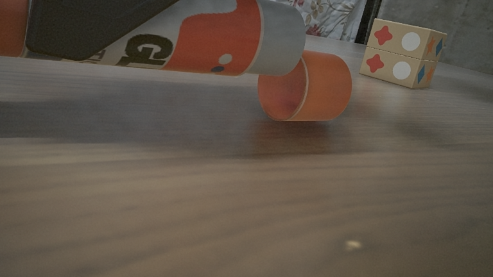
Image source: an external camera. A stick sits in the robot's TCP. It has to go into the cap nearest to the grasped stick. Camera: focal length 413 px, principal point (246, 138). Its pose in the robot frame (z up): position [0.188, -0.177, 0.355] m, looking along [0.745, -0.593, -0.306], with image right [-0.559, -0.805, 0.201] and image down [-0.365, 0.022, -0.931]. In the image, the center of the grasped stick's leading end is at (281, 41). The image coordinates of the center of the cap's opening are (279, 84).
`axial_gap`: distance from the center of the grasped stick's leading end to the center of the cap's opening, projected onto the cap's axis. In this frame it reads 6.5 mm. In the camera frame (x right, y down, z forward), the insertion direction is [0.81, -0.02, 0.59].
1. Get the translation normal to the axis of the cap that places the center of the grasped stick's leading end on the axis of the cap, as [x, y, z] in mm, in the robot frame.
[3.0, 0.0, -15.7]
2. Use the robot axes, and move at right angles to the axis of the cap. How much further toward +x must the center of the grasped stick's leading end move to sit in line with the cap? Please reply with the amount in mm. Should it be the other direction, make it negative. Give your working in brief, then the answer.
Move toward the bottom of the picture ≈ 15.0 mm, along [-0.16, 0.00, -0.99]
Move away from the viewer ≈ 5.4 mm, along [0.99, 0.00, -0.16]
x: 15.0 × -0.16 + 5.4 × 0.99 = 2.9 mm
So: 2.9
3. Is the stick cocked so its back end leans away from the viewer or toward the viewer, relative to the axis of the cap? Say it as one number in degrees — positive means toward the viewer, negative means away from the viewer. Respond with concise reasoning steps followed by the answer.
If it were straight, the stick would be seen about 50° from end-on
It's seen about 50° from end-on
Its back end leans 50 - 50 = 0°
So: 0
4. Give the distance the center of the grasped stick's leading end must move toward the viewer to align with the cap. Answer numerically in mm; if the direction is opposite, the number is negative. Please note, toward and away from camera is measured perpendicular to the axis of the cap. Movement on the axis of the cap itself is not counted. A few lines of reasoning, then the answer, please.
Leading end at (281, 41), cap at (279, 84)
Gap along the axis ≈ 6.5 mm
Pushed straight in, it lands at (295, 43)
Its miss has a component of 10.1 px toward the viewer
Scale that way ≈ 1.85 px/mm
Offset = 10.1 / 1.85 = 5.5 mm
So: -5.5
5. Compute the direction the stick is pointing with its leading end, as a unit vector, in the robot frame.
[0.00, -1.00, 0.00]
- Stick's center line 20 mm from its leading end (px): (233, 33)
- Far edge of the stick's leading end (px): (259, 40)
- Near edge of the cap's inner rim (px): (303, 88)
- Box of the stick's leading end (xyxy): [259, 4, 306, 76]
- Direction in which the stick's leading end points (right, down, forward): [0.80, -0.02, 0.59]
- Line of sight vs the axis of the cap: 49 deg
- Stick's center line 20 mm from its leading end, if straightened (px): (233, 33)
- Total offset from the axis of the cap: 16.0 mm
